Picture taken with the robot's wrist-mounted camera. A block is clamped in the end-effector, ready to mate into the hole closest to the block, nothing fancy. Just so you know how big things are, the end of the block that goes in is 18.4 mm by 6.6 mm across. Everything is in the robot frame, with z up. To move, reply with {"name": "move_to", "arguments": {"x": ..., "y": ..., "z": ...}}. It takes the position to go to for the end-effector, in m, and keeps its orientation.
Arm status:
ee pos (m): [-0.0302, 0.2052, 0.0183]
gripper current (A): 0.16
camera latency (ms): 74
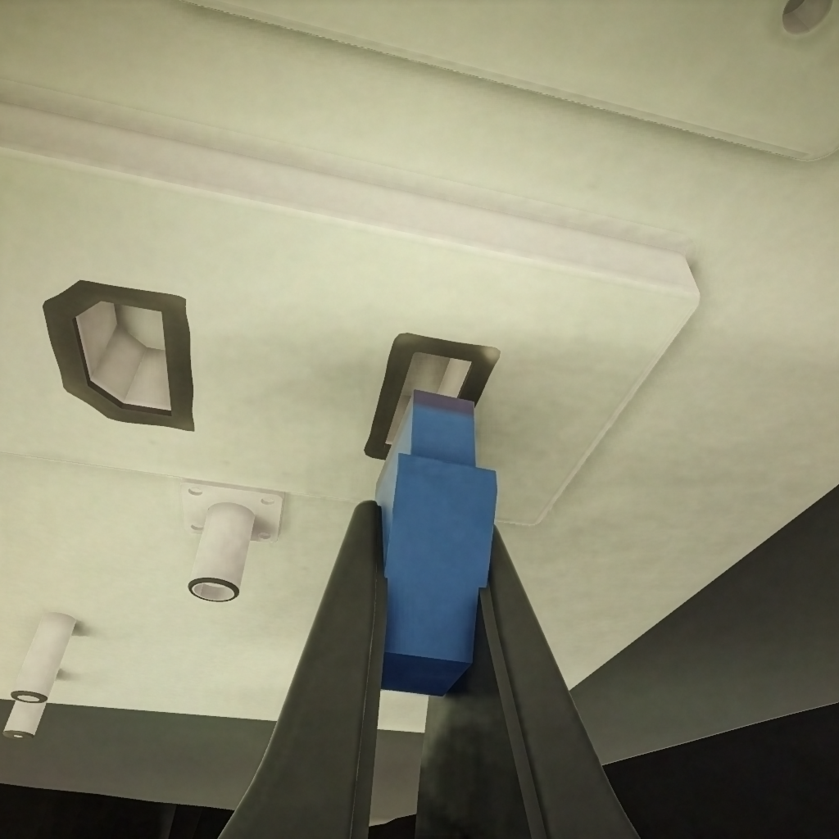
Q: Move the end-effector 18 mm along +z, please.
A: {"name": "move_to", "arguments": {"x": -0.0302, "y": 0.2052, "z": 0.0363}}
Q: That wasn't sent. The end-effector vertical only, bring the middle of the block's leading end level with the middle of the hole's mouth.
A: {"name": "move_to", "arguments": {"x": -0.0302, "y": 0.2052, "z": 0.0090}}
